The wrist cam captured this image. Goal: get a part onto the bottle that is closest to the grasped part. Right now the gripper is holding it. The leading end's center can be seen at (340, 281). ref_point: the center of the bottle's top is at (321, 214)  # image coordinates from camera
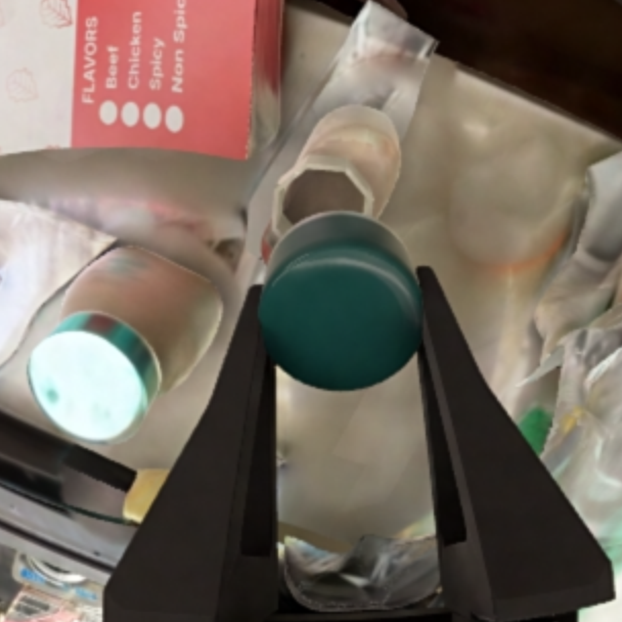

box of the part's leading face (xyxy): [266, 210, 413, 344]
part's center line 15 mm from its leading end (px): (341, 310)
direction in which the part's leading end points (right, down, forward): [0.00, -0.35, 0.94]
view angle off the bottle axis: 14 deg
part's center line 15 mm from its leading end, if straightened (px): (339, 304)
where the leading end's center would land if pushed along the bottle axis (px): (340, 246)

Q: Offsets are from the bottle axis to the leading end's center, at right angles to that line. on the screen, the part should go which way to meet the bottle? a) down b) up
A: b

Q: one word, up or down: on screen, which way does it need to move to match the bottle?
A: up

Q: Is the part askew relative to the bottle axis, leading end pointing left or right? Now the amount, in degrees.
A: left, 2 deg

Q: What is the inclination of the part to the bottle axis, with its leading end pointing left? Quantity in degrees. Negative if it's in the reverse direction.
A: +2

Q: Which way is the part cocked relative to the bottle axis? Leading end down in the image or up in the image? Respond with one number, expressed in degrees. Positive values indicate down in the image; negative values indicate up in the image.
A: -5
